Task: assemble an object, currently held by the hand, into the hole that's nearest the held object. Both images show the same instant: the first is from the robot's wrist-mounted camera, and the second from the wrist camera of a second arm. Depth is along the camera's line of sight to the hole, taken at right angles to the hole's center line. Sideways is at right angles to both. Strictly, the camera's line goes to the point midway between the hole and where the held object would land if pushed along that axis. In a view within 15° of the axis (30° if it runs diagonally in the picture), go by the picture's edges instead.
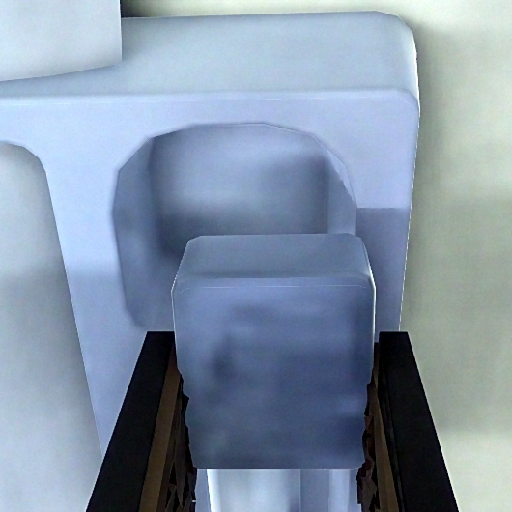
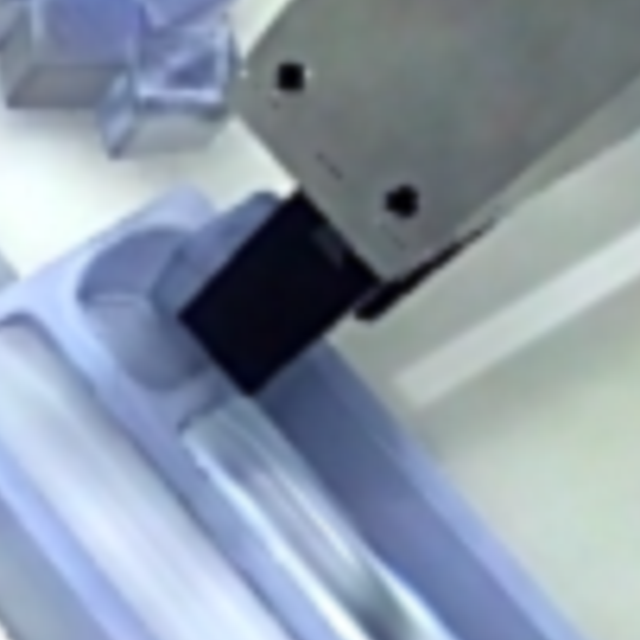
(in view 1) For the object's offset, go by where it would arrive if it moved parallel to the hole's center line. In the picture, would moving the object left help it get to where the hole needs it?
Yes
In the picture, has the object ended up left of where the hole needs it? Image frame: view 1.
No
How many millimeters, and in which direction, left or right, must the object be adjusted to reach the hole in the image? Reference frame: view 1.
6.8 mm, left
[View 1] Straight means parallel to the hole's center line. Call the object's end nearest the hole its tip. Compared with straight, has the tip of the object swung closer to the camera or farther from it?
farther
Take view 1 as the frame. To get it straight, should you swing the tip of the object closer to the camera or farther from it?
closer
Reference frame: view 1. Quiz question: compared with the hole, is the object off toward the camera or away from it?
Away from it
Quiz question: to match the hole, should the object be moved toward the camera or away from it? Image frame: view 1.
Toward it
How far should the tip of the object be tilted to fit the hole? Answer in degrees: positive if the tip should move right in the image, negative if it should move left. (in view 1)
-1.6°
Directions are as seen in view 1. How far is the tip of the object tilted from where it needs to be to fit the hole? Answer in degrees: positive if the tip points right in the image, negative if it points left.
+1.6°
